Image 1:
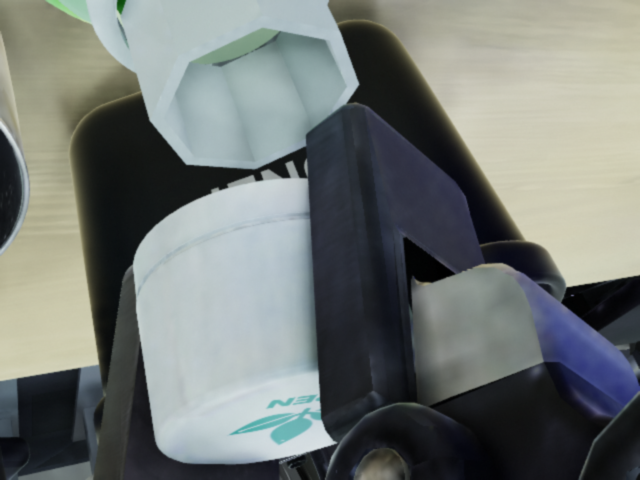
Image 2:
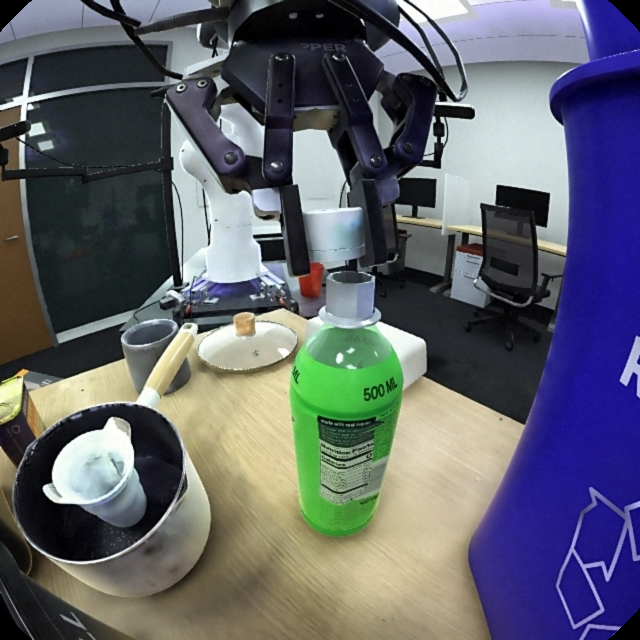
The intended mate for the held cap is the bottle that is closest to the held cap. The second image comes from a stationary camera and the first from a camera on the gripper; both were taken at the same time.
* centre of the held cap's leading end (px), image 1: [259, 251]
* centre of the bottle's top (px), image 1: [258, 102]
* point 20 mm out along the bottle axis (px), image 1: [314, 245]
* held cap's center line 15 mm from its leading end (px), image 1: [286, 369]
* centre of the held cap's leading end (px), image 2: [332, 255]
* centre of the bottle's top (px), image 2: [351, 277]
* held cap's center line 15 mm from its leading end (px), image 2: [329, 222]
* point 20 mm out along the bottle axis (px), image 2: [352, 236]
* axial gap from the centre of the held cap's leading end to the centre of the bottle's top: 12 mm
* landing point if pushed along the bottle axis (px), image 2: [332, 281]
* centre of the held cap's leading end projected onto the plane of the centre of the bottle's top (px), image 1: [232, 171]
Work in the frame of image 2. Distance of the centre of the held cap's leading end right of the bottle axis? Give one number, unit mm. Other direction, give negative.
-9
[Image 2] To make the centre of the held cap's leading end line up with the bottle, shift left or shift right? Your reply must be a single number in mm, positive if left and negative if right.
-9
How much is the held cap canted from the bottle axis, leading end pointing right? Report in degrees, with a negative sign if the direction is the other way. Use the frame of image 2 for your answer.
+5.1
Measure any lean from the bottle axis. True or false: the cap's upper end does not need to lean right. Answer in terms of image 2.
false
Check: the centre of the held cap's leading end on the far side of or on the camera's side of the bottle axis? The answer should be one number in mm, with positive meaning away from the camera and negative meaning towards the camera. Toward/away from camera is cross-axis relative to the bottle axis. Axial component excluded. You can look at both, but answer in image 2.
-8
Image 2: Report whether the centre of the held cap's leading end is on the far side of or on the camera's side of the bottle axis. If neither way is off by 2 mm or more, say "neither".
camera's side
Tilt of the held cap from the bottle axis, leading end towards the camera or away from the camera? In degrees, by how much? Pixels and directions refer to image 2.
1.2 degrees towards
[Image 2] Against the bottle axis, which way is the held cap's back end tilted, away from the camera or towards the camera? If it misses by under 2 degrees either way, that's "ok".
ok
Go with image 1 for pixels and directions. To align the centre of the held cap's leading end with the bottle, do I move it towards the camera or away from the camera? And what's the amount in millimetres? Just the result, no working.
11 mm towards
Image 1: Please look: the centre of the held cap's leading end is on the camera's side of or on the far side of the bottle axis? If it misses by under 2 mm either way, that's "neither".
far side
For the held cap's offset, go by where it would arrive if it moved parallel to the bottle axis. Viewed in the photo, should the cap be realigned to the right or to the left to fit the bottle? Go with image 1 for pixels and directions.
Right
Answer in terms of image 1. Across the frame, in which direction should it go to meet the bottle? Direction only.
right
